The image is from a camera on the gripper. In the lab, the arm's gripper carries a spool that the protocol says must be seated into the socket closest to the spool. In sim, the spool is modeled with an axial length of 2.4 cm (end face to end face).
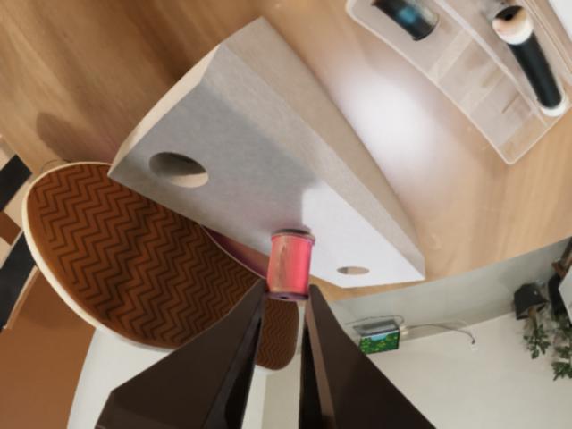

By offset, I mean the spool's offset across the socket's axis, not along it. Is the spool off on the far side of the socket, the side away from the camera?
No
